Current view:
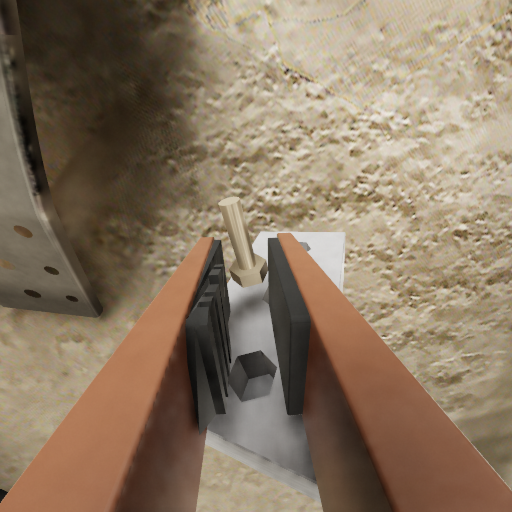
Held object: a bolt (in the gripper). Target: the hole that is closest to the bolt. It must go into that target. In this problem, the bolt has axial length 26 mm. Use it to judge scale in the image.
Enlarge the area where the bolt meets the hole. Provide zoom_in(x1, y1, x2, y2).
zoom_in(170, 110, 380, 320)
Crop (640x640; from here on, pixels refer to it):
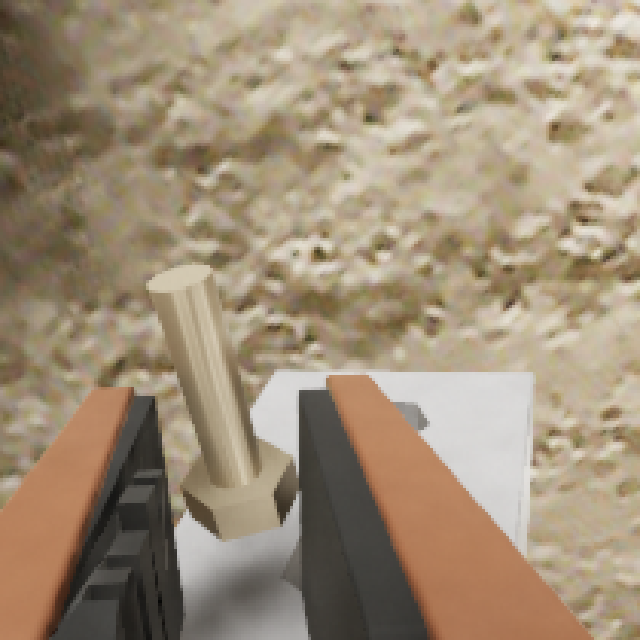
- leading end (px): (245, 502)
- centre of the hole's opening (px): (337, 562)
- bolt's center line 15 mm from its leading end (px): (211, 385)
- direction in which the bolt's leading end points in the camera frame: [0.21, 0.80, 0.56]

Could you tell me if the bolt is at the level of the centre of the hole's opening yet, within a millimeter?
no
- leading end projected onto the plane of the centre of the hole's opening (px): (274, 597)

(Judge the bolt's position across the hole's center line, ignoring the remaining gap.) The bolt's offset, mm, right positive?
-9 mm

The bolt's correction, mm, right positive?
9 mm

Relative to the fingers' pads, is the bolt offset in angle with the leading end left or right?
right

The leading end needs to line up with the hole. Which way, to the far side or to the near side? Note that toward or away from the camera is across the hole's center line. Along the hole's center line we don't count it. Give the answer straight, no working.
far side

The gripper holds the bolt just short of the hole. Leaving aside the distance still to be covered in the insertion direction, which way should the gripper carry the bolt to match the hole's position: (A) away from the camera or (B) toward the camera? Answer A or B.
A
